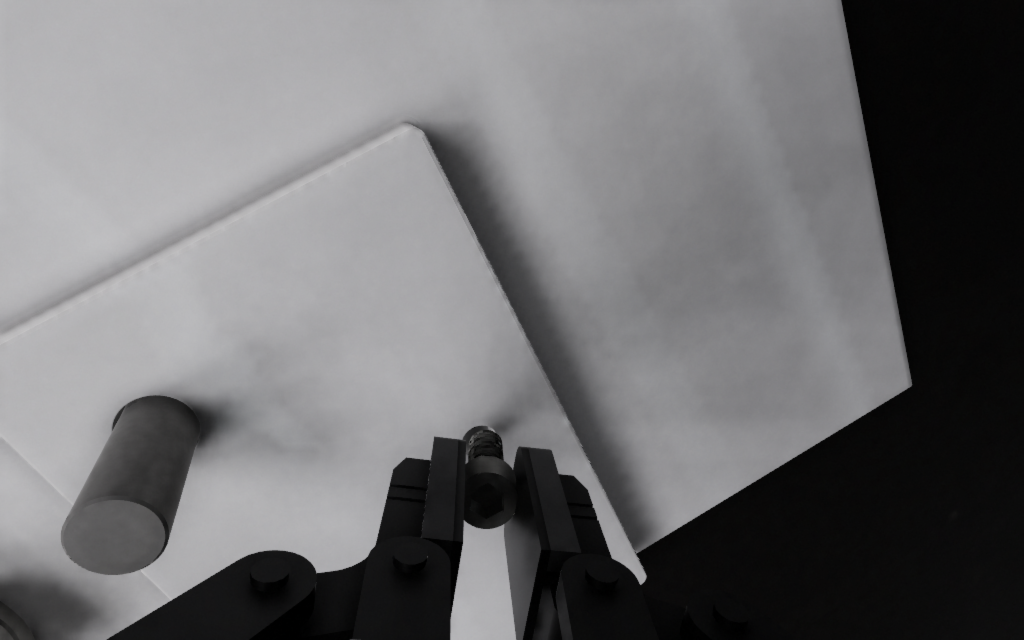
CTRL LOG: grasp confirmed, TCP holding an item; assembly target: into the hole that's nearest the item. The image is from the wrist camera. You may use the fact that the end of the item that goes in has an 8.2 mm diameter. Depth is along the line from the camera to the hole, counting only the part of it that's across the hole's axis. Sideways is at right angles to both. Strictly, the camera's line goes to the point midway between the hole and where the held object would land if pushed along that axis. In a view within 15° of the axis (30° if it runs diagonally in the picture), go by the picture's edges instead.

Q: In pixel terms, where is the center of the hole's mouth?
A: (479, 442)
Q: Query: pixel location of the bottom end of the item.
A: (485, 444)
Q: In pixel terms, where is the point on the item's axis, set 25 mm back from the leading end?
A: (486, 493)
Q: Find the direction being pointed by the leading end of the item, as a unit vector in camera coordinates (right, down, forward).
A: [-0.05, -0.22, 0.97]
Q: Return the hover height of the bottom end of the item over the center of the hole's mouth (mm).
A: 5.8 mm
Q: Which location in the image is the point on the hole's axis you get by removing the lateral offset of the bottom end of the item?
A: (485, 454)
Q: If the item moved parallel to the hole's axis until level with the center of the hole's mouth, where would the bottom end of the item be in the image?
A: (479, 432)
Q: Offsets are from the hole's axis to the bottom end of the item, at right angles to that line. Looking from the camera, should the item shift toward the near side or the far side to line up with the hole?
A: Far side
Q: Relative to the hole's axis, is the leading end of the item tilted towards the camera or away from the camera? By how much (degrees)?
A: Away, 13°
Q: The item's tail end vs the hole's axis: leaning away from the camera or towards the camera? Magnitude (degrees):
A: Towards, 13°
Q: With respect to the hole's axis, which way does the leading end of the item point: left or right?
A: Right
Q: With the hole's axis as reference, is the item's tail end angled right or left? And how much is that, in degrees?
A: Left, 9°
